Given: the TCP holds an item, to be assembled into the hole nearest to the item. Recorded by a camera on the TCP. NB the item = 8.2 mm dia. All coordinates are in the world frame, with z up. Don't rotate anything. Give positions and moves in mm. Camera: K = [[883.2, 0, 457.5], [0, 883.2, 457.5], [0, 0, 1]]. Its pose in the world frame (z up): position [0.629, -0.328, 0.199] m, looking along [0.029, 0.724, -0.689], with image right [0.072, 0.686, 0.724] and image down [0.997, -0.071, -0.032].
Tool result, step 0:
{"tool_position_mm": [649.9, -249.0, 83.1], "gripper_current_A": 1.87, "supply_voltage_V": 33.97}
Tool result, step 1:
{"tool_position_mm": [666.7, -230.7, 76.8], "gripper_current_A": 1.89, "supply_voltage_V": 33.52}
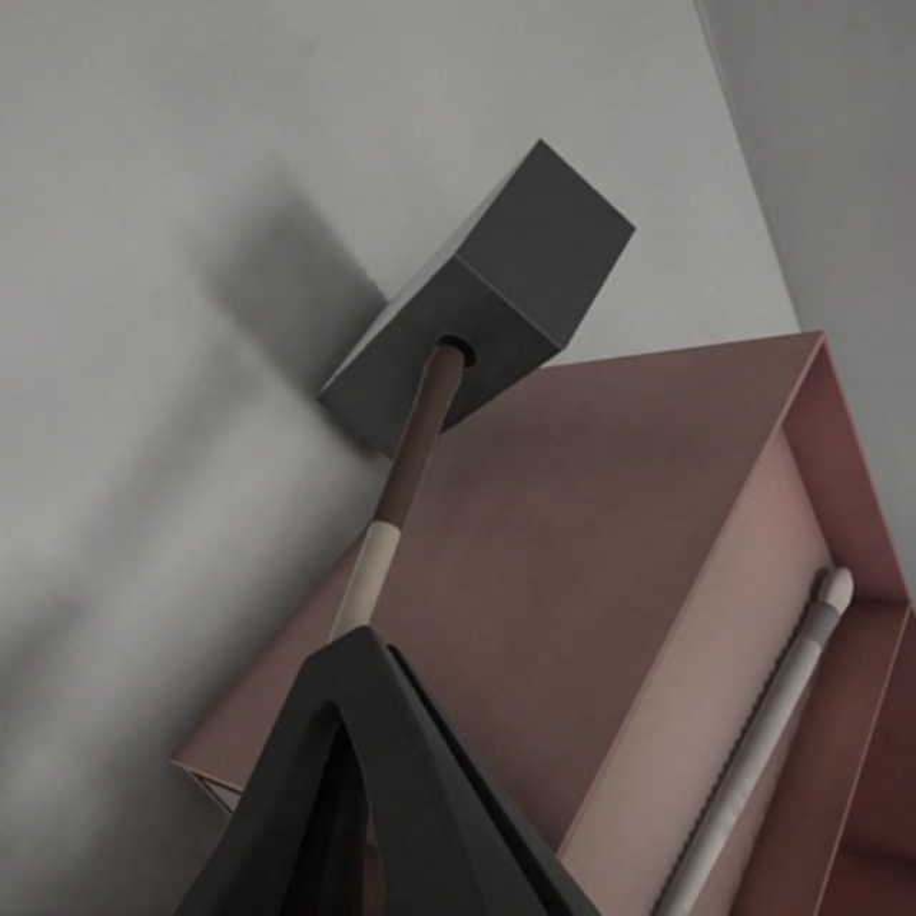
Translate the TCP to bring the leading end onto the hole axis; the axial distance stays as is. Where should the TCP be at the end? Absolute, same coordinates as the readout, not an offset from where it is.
[668.4, -229.1, 74.7]
